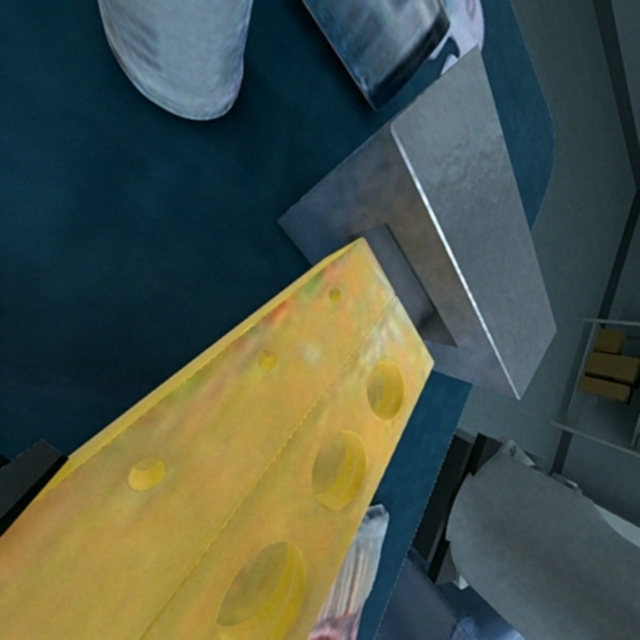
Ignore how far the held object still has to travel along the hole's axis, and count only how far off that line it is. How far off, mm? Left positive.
4.0 mm
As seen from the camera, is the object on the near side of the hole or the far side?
far
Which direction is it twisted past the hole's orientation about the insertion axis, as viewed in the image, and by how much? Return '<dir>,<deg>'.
counterclockwise,5
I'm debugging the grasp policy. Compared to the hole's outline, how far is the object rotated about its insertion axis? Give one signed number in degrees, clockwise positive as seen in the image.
-5°
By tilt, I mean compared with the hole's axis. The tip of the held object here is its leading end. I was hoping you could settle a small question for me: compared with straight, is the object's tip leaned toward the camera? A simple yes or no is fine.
No
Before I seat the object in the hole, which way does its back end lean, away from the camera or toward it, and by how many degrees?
Toward the camera, by 19 degrees.
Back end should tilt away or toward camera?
away
